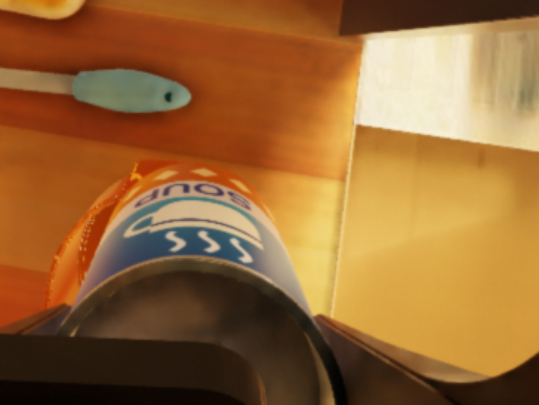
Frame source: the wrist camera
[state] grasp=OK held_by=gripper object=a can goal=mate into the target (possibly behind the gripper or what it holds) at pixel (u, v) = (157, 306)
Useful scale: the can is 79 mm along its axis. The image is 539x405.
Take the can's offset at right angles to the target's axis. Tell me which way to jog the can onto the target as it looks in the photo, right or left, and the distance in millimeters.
Left, 10.1 millimeters
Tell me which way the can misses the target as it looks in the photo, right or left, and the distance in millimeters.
Right, 10.1 millimeters
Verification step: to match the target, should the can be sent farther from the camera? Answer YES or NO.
YES
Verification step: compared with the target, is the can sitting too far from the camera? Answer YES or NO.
NO
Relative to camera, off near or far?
Near
